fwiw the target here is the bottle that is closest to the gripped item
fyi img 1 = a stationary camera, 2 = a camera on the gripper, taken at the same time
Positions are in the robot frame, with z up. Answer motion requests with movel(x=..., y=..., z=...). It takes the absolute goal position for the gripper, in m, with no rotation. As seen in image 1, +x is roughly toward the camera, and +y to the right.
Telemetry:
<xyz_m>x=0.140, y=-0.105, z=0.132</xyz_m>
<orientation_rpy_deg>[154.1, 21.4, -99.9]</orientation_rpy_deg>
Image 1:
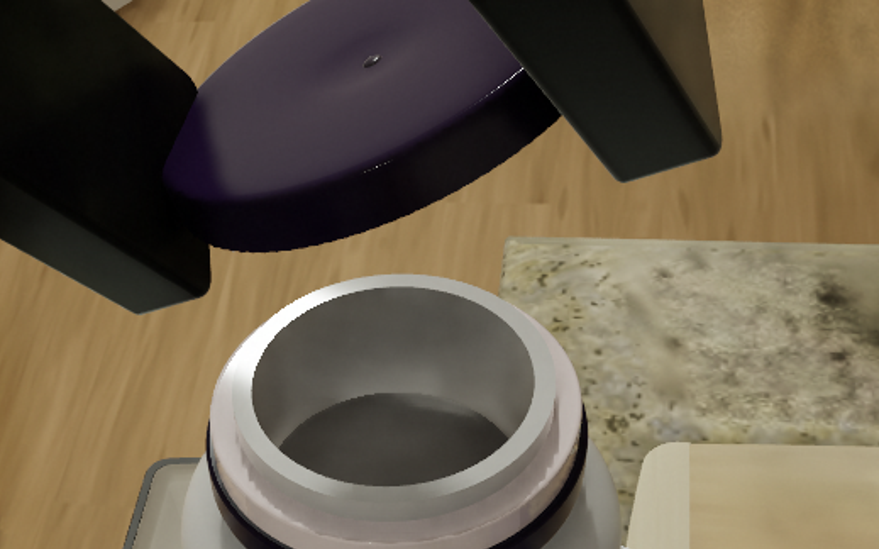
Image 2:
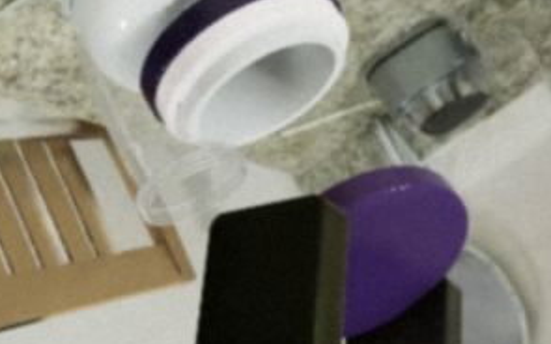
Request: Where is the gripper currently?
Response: x=0.140, y=-0.105, z=0.132
